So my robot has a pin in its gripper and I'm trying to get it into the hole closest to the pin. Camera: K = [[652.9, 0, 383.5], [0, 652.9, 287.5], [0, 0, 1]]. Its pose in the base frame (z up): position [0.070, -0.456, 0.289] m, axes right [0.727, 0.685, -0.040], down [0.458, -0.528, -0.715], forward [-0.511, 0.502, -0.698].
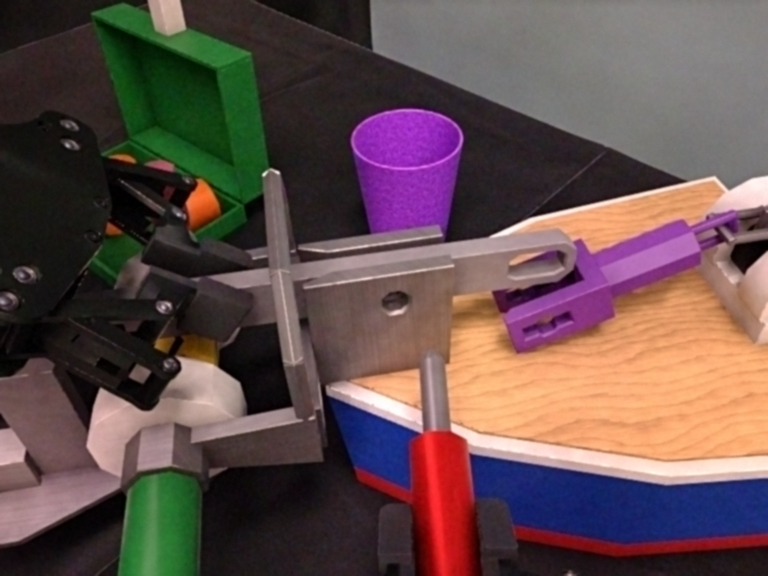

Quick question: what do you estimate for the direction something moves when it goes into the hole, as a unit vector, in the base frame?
[-0.80, 0.60, 0.01]

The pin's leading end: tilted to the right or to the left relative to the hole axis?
right

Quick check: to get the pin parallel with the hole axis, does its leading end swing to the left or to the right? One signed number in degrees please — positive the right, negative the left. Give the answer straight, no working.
-9.1

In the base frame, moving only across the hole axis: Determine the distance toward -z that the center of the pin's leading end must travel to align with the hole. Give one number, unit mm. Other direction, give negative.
-1

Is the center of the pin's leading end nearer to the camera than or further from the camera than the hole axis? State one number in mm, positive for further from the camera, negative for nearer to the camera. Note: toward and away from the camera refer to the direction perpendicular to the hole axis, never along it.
3

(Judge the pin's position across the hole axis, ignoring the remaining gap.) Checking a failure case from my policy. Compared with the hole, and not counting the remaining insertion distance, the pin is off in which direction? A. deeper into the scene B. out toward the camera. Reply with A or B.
A

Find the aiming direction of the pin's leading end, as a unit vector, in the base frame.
[-0.69, 0.72, 0.02]

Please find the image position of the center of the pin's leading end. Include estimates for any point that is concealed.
(431, 353)

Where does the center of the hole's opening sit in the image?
(395, 303)

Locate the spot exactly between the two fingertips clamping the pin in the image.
(444, 532)

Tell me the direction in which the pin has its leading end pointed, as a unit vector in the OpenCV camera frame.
[-0.01, -0.71, 0.70]

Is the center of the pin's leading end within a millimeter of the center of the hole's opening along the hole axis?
no

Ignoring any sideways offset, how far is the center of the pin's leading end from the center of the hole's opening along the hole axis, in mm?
23 mm

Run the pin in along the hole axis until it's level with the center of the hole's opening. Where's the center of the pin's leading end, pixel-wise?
(416, 302)

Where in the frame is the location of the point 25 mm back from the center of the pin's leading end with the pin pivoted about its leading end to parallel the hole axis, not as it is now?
(449, 418)
